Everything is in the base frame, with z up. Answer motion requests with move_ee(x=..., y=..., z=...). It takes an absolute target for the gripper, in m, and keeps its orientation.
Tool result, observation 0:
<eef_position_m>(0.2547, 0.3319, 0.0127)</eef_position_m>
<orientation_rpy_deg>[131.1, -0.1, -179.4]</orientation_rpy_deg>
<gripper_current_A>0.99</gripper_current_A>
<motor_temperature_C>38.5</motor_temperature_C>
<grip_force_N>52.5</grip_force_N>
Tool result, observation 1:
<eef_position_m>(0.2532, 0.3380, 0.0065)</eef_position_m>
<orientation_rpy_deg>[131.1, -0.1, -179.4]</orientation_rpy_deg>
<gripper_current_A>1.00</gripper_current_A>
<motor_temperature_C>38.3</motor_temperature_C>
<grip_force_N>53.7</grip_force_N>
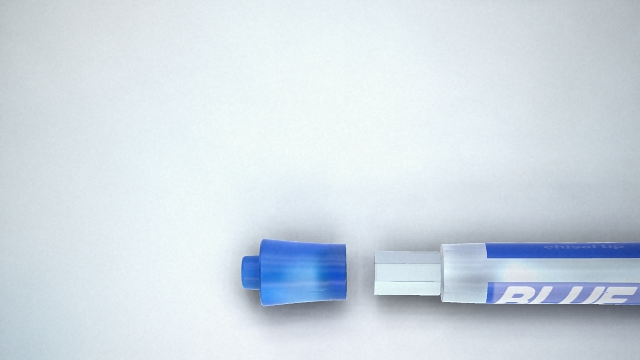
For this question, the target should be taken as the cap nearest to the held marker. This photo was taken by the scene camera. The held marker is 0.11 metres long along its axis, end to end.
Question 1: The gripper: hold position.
move_ee(x=0.2532, y=0.3380, z=0.0065)
